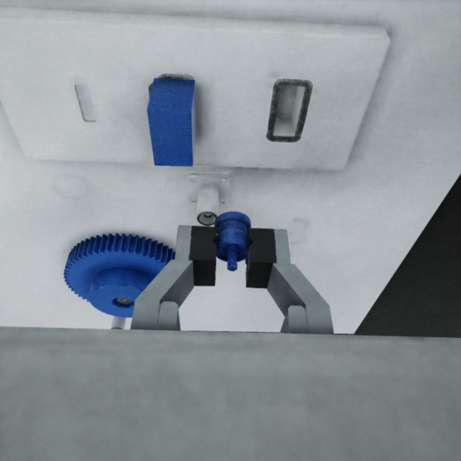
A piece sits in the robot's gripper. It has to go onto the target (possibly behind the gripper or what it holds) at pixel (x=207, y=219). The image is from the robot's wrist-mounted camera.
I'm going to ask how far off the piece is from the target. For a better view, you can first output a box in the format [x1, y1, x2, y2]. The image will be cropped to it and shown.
[170, 170, 300, 300]
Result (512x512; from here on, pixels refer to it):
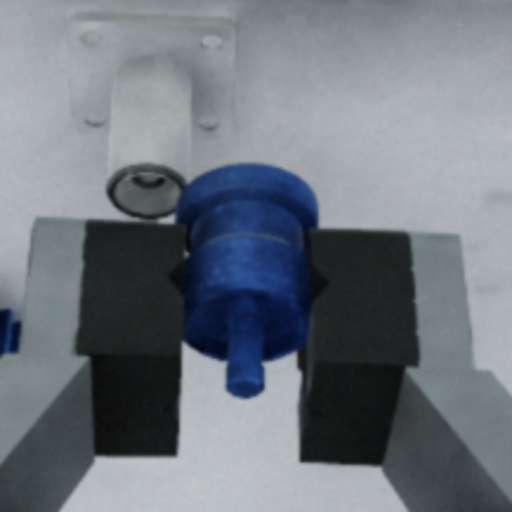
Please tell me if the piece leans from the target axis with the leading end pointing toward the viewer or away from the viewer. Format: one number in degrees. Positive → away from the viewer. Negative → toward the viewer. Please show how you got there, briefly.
If it were straight, the piece would be seen about 51° from end-on
It's seen about 51° from end-on
Its tail end leans 51 - 51 = 0°
Answer: 0
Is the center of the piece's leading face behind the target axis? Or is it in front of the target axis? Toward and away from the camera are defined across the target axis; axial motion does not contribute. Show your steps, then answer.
Leading end at [246, 205], target at [147, 195]
Gap along the axis ≈ 0.1 mm
Pushed straight on, it lands at [246, 204]
Its miss has a component of 7.6 px away from the viewer
Scale that way ≈ 6.32 px/mm
Offset = 7.6 / 6.32 = 1.2 mm
Answer: behind
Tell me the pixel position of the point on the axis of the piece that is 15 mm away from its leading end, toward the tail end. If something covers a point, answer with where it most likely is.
[246, 327]
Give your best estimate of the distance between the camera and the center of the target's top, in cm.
16.4 cm
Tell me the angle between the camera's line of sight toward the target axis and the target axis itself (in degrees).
50
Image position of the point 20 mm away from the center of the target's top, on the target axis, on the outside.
[140, 361]
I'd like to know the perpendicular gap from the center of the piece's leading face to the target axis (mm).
10.1
